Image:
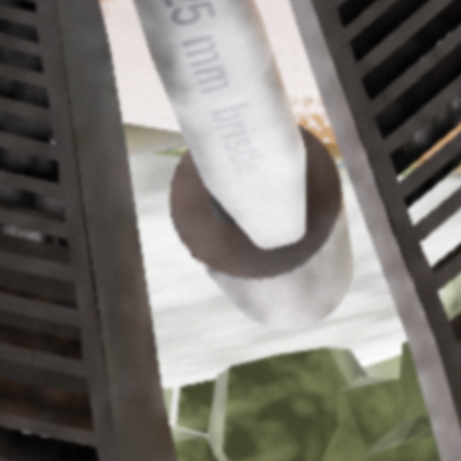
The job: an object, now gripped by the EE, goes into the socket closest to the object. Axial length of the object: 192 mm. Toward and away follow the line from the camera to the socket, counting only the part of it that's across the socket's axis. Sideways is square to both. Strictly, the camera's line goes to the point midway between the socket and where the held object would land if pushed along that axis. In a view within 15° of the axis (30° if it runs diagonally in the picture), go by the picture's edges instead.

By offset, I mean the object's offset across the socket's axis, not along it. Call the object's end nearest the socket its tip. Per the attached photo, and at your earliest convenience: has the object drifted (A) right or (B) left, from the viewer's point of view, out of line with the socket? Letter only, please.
A
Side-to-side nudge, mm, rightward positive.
-1 mm
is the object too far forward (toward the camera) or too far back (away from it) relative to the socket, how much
too far forward, 8 mm
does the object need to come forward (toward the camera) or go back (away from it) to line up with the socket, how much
back, 8 mm
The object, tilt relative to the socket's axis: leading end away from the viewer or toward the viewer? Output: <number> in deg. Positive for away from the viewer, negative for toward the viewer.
-6
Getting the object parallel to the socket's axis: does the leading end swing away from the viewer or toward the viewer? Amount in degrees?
away, 6°
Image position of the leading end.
(278, 229)
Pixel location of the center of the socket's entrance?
(254, 194)
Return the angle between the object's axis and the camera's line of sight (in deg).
21°
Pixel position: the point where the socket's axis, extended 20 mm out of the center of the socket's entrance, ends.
(238, 161)
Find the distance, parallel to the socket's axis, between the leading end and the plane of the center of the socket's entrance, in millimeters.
3 mm
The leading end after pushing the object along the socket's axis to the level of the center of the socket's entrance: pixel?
(280, 233)
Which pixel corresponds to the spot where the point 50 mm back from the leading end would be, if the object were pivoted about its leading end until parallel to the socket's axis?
(237, 135)
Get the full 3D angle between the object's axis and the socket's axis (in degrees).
6°
